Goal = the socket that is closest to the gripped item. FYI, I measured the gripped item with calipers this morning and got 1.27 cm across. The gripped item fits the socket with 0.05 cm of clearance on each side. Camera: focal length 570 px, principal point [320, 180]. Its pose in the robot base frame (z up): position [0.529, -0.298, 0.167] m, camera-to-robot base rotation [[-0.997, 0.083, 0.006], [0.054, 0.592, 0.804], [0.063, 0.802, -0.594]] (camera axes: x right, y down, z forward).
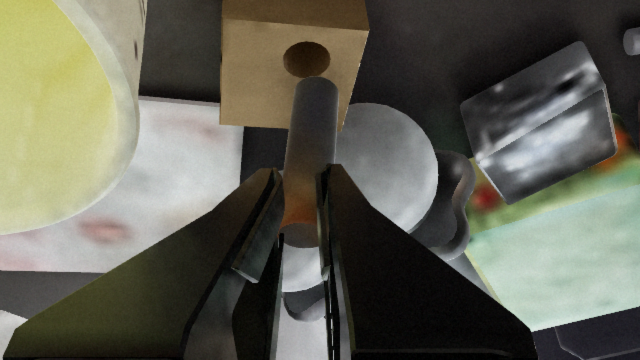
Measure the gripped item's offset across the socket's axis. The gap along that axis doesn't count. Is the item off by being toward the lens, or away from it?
Away from the lens, 3.4 mm.
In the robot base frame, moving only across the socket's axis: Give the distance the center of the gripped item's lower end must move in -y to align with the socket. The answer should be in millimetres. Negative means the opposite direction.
3.4
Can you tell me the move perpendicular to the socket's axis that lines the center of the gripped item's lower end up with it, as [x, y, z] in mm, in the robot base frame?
[2.1, -3.4, 0.0]
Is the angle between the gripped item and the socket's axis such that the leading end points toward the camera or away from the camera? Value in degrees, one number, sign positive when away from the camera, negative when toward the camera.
1
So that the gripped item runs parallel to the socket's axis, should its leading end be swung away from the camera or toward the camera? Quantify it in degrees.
1 deg toward
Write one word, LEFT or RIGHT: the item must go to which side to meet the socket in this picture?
LEFT
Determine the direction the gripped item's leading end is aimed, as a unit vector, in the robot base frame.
[-0.13, 0.02, -0.99]
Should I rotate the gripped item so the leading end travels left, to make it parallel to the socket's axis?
Yes
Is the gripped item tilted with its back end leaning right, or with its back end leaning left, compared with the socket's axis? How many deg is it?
7 deg left
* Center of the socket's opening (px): [306, 60]
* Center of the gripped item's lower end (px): [316, 91]
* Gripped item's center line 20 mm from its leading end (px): [311, 145]
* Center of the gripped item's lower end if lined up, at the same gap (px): [308, 83]
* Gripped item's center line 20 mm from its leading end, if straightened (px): [321, 145]
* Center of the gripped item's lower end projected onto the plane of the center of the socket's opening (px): [314, 68]
